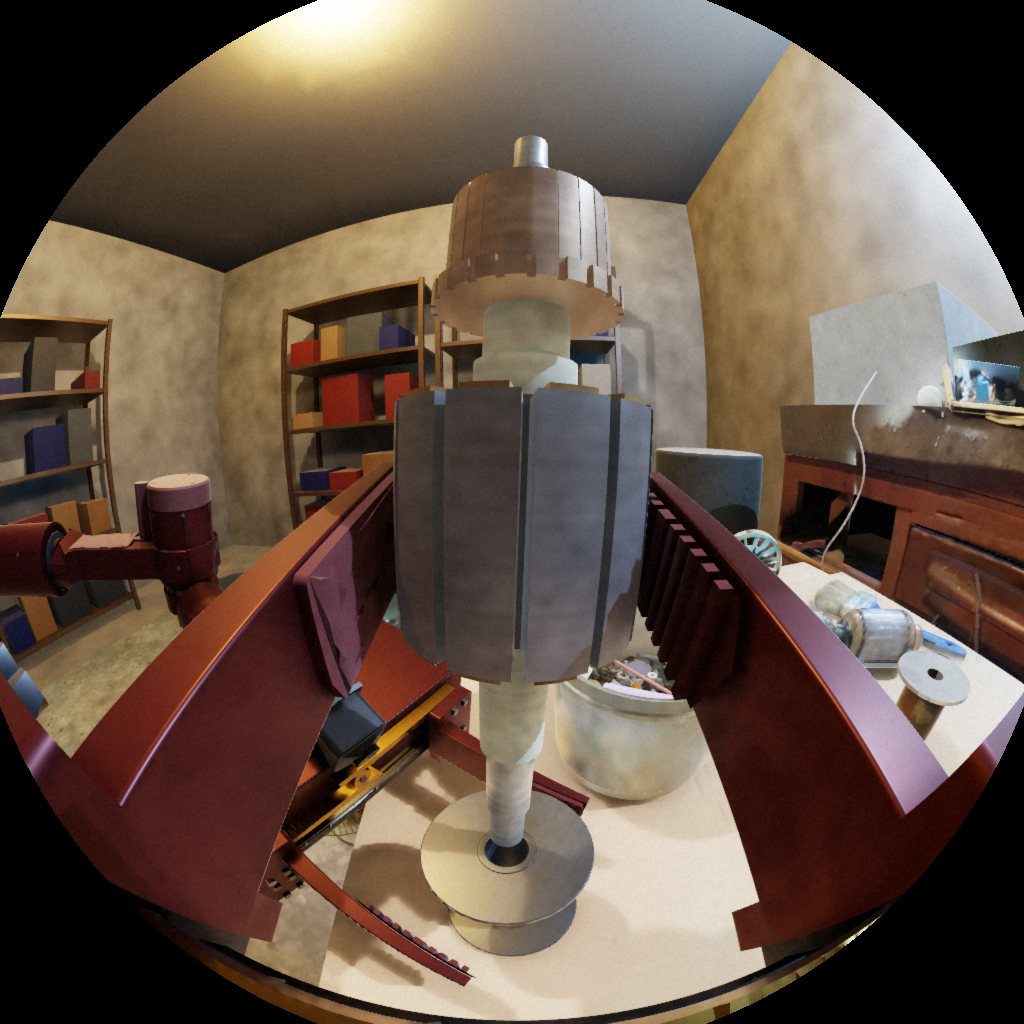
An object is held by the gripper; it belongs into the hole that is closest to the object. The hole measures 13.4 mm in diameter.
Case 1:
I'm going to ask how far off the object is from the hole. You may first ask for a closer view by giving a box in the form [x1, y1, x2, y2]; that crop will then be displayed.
[450, 770, 560, 880]
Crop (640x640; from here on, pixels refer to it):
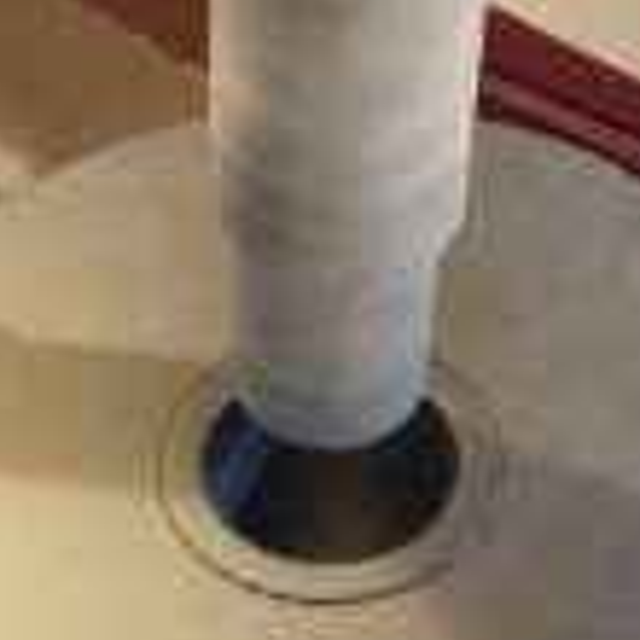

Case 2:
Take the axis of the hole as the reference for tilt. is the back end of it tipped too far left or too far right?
right

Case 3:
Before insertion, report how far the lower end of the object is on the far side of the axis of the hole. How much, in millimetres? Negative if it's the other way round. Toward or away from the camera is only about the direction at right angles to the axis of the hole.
2.0

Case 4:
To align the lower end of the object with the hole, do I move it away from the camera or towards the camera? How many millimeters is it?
2.0 mm towards

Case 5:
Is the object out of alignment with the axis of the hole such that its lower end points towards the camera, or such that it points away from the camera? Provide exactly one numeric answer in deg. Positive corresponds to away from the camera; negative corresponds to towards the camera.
-3

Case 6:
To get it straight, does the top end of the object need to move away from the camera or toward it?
Toward
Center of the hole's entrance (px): [329, 460]
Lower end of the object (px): [328, 384]
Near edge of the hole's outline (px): [339, 562]
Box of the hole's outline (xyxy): [203, 363, 457, 562]
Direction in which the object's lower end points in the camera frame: [-0.03, 0.99, 0.16]
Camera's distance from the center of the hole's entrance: 13.6 cm
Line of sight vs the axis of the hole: 26°
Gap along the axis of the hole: 6.2 mm
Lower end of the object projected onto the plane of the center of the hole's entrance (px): [333, 431]
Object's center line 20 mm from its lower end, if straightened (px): [312, 202]
